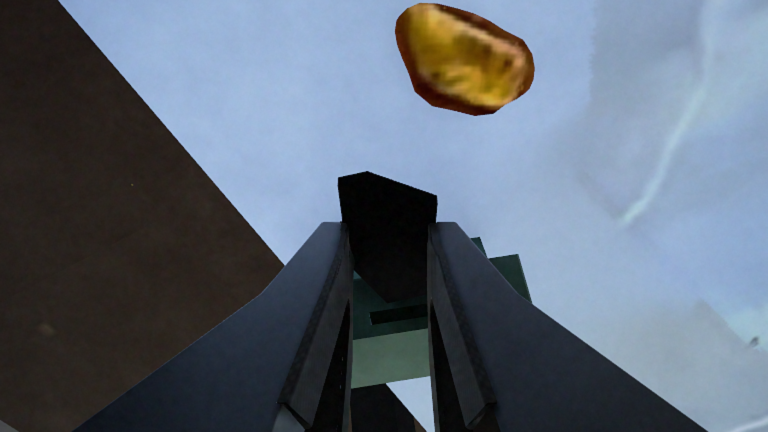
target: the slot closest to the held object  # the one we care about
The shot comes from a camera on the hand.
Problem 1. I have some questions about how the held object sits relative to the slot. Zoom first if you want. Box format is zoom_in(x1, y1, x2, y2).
zoom_in(280, 110, 550, 380)
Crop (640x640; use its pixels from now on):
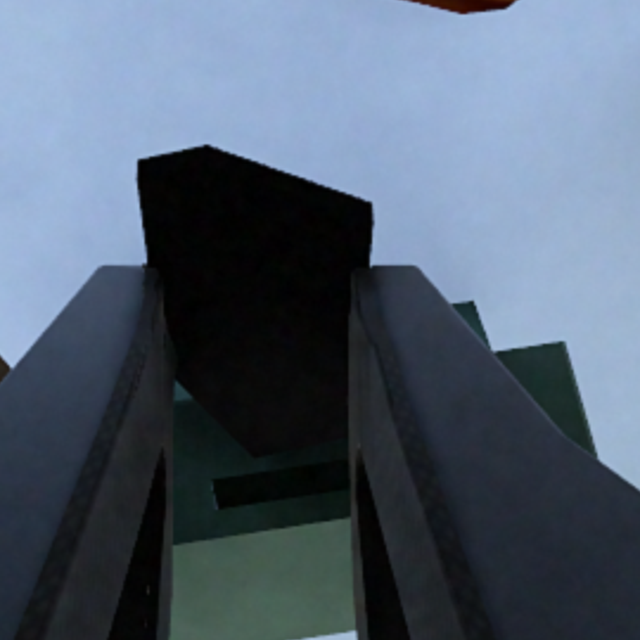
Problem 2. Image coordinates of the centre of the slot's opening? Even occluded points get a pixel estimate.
(310, 479)
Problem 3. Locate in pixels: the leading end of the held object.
(285, 447)
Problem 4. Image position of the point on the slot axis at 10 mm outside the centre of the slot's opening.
(305, 430)
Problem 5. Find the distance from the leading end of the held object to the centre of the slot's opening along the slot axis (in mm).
3
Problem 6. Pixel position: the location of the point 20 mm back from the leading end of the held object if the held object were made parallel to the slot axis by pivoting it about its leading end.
(271, 336)
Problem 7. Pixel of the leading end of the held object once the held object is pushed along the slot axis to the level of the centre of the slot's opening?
(287, 461)
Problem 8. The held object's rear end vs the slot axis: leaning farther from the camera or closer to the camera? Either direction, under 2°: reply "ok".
farther
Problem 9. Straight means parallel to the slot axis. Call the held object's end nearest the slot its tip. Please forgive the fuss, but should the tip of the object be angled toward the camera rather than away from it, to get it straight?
No
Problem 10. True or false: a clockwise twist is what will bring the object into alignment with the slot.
False
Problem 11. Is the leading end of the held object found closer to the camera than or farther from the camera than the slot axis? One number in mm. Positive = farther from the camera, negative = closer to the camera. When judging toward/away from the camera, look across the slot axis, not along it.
2
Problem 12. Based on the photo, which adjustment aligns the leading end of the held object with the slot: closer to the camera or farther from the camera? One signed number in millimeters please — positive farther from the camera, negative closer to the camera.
-2
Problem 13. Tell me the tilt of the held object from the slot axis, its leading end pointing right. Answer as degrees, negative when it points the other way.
4.1
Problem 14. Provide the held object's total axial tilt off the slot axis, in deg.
9.0
